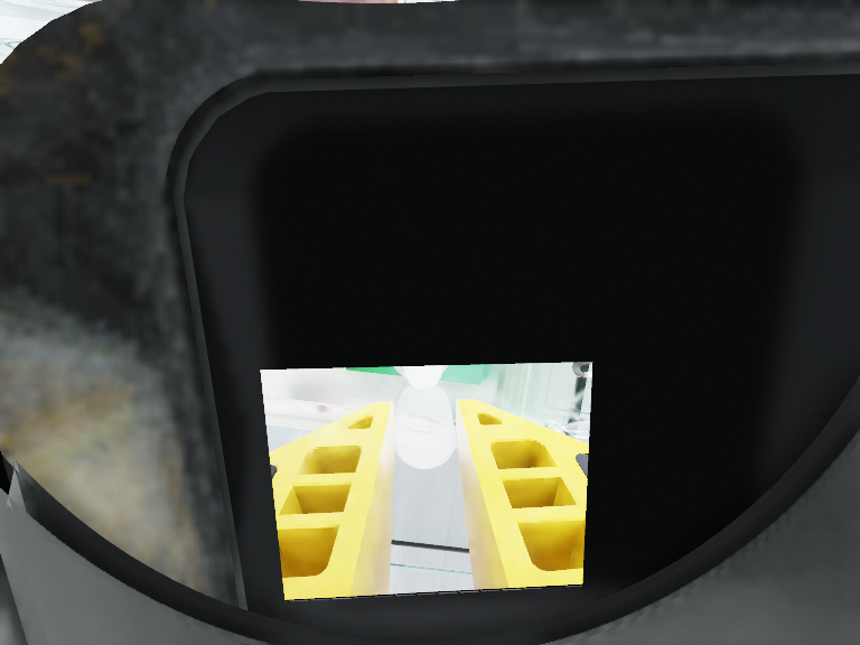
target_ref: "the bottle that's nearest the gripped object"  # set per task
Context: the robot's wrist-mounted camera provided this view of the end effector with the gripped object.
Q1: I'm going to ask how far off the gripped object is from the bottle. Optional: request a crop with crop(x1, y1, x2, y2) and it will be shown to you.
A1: crop(360, 340, 490, 470)
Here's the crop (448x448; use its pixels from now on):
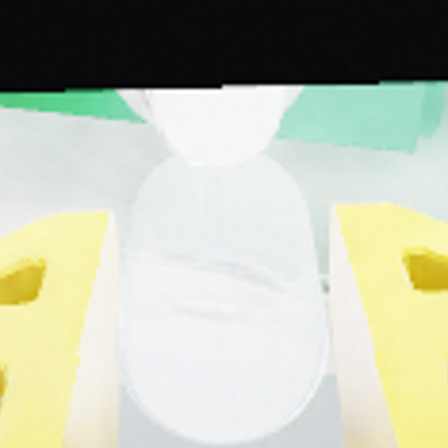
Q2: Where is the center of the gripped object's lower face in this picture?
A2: (219, 233)
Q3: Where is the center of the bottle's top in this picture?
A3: (217, 109)
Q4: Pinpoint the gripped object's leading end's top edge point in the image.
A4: (219, 143)
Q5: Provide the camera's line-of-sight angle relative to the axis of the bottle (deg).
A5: 13°
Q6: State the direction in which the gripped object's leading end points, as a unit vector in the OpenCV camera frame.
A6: [-0.02, -0.16, 0.99]
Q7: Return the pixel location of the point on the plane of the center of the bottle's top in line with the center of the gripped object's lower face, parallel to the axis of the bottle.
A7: (217, 187)
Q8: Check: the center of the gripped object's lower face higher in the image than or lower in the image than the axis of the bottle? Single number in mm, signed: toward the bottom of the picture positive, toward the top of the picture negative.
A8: 8
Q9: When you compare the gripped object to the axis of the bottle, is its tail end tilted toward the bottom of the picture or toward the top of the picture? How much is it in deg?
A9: down, 3°
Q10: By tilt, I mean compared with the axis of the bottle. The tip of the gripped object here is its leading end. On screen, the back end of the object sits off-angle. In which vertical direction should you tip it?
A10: Up
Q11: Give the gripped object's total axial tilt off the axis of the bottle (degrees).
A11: 3°
